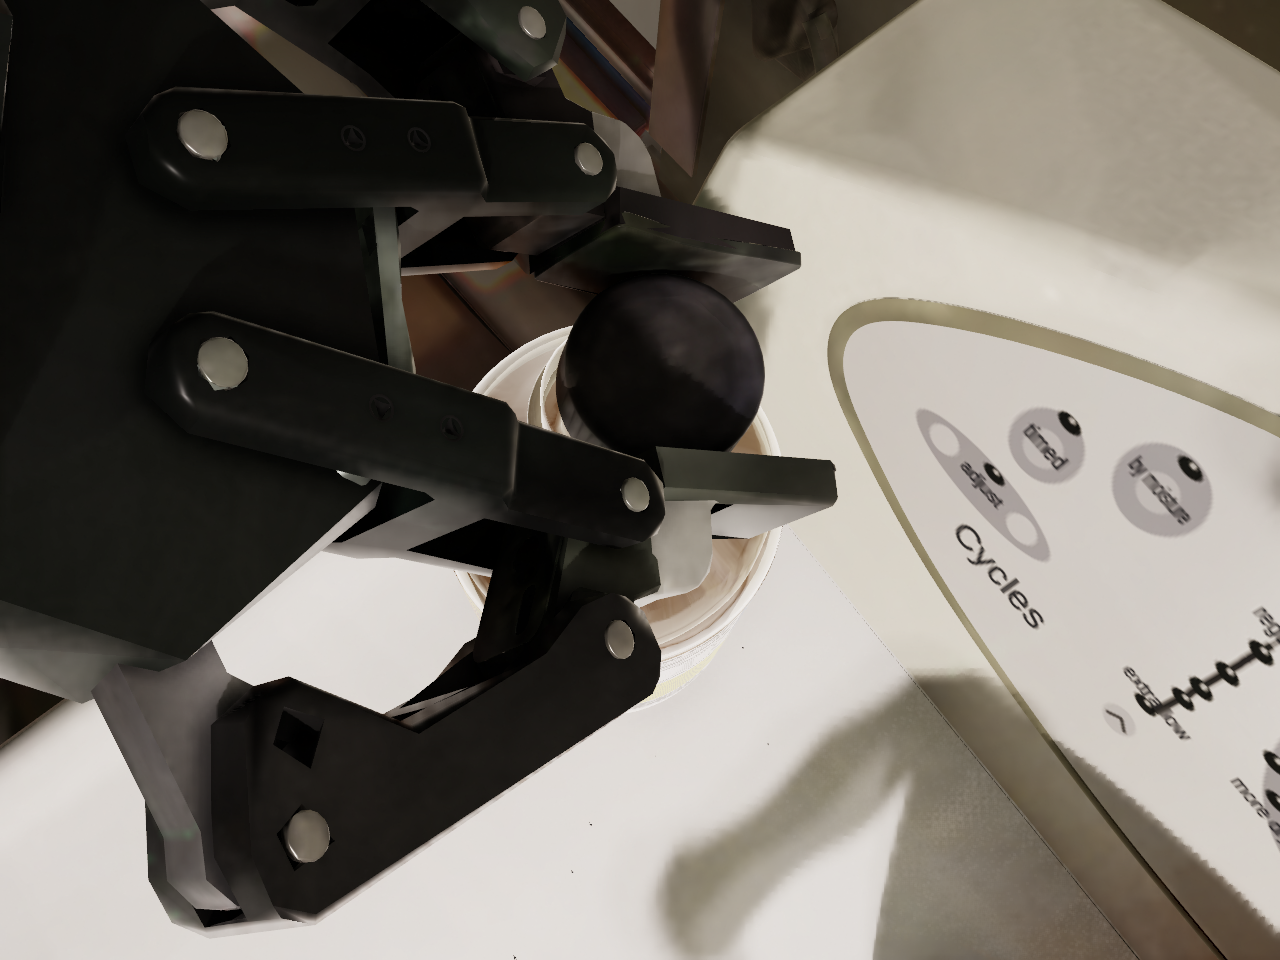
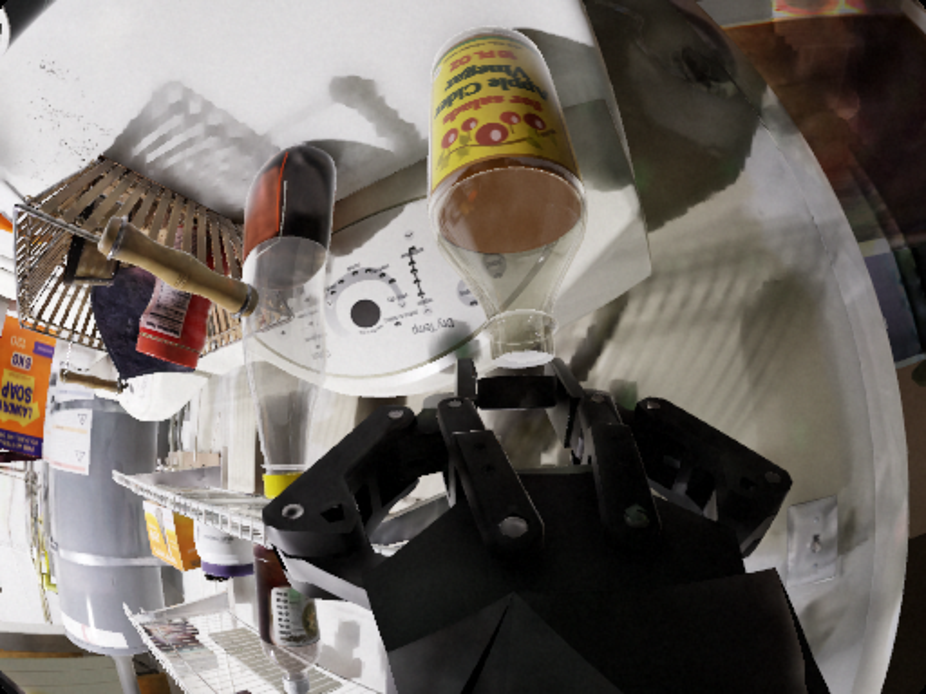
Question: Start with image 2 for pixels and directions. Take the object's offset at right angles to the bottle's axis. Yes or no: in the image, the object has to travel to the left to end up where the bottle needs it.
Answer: No
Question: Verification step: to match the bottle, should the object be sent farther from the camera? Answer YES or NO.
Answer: NO
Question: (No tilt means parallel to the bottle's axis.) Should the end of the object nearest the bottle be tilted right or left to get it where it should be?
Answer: left
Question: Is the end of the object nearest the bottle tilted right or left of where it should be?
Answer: right
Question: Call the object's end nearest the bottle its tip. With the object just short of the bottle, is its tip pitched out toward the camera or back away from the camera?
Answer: Out toward the camera
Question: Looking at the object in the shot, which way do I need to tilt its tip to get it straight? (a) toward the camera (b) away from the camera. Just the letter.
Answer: b
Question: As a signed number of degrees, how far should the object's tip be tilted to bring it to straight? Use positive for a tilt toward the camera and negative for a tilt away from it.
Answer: -7°
